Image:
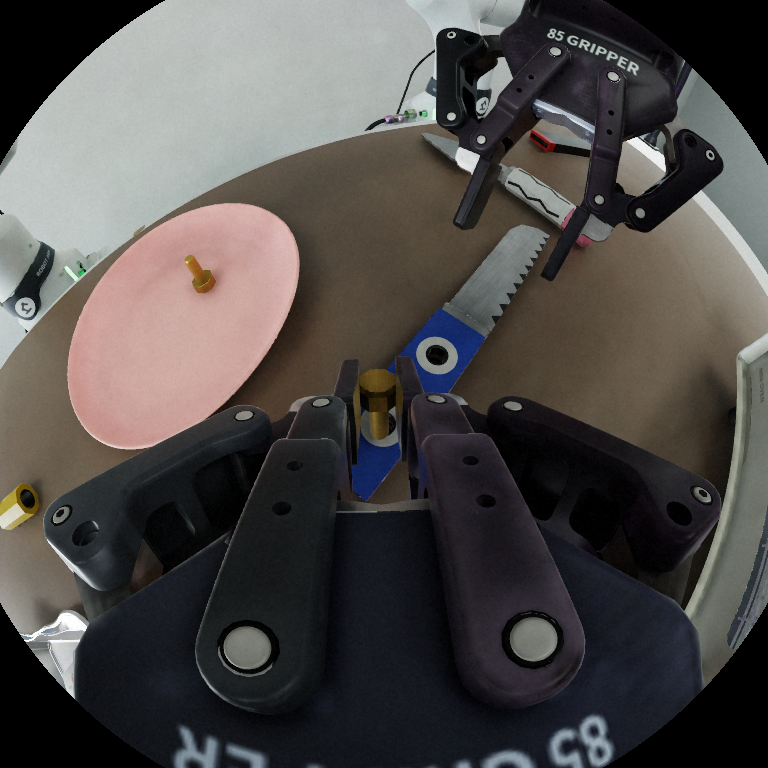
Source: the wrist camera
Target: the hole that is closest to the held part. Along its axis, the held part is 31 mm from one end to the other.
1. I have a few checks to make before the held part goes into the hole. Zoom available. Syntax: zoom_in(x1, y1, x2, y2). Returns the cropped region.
zoom_in(330, 380, 450, 500)
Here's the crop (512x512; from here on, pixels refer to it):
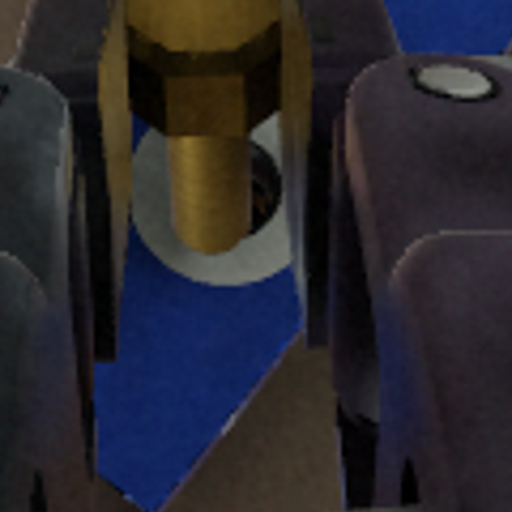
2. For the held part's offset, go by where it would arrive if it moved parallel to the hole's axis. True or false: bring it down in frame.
False
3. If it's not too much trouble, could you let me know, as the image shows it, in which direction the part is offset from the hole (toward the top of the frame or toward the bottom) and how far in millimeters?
Toward the bottom of the frame, 5.6 mm
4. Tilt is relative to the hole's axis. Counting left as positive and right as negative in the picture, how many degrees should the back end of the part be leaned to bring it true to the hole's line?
-1.7°
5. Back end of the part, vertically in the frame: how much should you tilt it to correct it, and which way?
28.3°, down
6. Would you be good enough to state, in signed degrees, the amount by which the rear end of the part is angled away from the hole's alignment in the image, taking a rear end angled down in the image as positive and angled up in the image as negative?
-28.3°
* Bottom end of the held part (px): [212, 233]
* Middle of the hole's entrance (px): [226, 186]
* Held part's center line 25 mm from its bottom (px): [204, 50]
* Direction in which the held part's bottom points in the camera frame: [0.02, 0.76, 0.64]
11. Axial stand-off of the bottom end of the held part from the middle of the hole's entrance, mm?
Unclear from nearly end-on: roughly 0 to 12 mm. A look from the side would help.
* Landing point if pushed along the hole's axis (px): [212, 238]
